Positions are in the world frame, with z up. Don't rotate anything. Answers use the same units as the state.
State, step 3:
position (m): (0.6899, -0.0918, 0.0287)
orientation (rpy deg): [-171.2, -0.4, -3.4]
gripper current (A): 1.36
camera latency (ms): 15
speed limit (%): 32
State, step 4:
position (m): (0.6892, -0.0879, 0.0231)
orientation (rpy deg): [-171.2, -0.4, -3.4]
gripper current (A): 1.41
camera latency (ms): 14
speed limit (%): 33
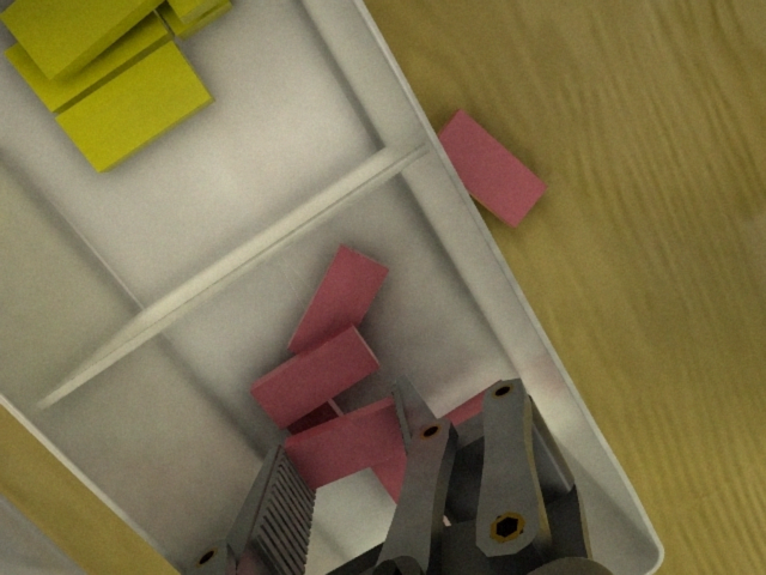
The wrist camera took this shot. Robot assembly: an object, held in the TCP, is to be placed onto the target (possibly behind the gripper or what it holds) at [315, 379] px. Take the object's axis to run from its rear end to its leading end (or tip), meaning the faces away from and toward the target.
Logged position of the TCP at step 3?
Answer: (0.6899, -0.0918, 0.0287)

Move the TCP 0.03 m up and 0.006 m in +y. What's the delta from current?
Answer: (0.0000, 0.0060, 0.0300)
